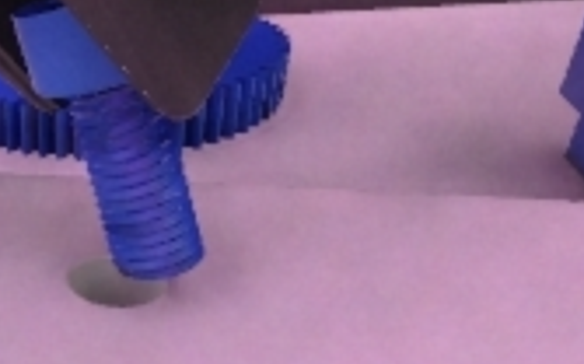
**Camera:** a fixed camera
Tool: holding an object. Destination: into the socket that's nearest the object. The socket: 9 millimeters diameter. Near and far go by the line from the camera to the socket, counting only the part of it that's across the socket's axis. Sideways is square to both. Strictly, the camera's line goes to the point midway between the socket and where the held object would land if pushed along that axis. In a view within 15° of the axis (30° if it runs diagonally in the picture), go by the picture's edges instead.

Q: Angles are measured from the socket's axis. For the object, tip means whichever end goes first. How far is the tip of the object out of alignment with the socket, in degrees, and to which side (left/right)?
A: 16 degrees, right
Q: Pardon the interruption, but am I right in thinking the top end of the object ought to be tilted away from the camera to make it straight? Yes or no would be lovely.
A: No
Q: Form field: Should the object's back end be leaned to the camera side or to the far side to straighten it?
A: The back end should be leaned 5° to the camera side.
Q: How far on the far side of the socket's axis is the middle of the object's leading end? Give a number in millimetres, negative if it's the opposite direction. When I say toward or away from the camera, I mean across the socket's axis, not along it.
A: -0.1
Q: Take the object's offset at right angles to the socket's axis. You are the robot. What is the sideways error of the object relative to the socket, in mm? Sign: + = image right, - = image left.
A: +3.8 mm
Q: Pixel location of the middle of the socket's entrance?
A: (115, 278)
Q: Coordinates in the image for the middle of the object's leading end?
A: (158, 259)
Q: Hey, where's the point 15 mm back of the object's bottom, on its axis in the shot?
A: (119, 122)
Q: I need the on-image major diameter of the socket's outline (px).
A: 96
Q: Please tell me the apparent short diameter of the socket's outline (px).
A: 50
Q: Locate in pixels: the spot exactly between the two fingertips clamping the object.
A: (139, 64)
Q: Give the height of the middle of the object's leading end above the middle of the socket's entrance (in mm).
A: 2.9
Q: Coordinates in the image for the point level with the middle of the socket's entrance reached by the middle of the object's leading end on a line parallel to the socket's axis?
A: (156, 282)
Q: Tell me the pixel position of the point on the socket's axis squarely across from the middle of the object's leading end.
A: (116, 255)
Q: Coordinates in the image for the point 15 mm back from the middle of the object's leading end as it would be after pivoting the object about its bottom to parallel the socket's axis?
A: (168, 120)
